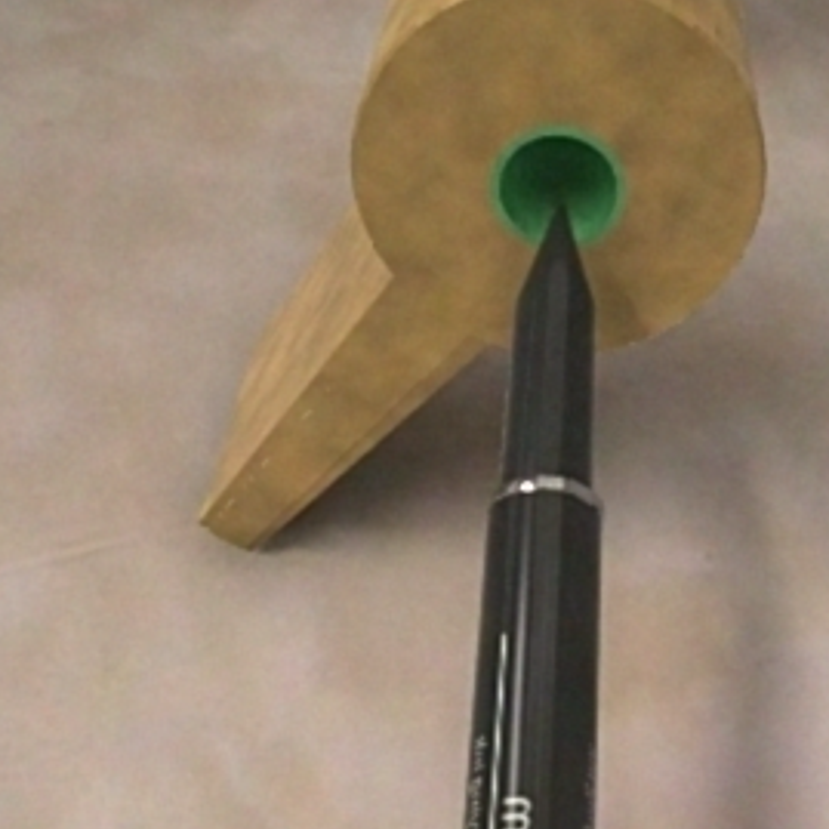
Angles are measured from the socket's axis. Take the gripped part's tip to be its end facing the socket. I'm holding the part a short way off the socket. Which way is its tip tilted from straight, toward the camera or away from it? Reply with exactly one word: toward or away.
toward
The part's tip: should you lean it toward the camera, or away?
away
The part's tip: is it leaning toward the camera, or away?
toward
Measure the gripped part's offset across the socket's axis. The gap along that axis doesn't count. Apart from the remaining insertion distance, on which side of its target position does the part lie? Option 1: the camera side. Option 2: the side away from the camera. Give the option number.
1
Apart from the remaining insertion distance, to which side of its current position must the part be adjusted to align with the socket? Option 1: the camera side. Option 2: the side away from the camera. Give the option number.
2
